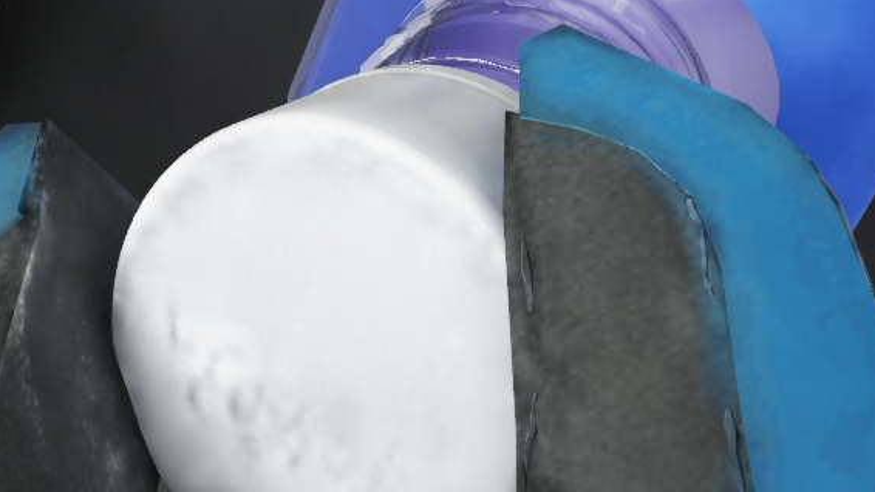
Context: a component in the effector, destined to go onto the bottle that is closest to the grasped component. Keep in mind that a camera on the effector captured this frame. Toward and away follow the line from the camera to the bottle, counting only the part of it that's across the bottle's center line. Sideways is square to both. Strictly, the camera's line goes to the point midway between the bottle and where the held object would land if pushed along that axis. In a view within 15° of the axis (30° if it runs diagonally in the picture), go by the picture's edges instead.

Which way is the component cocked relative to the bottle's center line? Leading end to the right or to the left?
right

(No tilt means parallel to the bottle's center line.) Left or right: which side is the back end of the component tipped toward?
Left

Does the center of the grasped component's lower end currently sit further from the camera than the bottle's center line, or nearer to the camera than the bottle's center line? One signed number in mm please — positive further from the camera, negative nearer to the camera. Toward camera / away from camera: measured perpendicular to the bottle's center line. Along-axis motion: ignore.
2.8

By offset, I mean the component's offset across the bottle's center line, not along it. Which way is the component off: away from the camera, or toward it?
away

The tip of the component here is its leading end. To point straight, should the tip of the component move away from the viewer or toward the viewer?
toward

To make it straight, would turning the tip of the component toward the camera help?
Yes

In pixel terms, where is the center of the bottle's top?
(472, 210)

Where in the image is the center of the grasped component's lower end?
(429, 281)

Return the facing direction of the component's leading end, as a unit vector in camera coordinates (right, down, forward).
[0.41, -0.12, 0.90]

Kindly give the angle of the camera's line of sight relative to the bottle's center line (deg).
32

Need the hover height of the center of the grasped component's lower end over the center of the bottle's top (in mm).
10.0

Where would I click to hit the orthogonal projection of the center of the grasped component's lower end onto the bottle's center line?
(439, 258)

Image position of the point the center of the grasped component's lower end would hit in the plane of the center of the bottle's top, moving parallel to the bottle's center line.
(461, 232)
